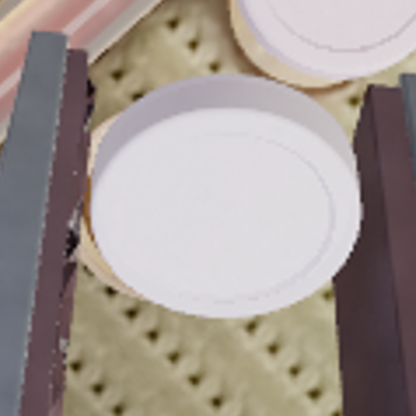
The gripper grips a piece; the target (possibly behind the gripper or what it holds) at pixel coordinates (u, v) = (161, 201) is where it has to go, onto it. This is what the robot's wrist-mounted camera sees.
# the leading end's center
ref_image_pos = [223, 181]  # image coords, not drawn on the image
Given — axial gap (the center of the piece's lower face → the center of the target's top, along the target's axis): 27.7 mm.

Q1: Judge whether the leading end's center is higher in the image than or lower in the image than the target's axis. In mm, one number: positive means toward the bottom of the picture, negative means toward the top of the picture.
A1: -1

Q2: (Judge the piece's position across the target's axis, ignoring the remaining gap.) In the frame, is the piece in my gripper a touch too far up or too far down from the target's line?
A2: up

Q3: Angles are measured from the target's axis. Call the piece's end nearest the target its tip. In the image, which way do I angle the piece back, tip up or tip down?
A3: Tip down

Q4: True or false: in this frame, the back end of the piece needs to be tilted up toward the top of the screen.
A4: True
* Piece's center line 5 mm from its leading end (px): [224, 217]
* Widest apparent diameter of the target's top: 200 px
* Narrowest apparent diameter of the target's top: 195 px
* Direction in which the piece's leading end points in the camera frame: [0.06, -0.59, 0.81]
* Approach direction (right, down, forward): [0.04, 0.06, 1.00]
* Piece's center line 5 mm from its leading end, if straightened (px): [227, 180]
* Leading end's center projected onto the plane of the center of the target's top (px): [207, 188]
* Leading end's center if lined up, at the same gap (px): [168, 197]
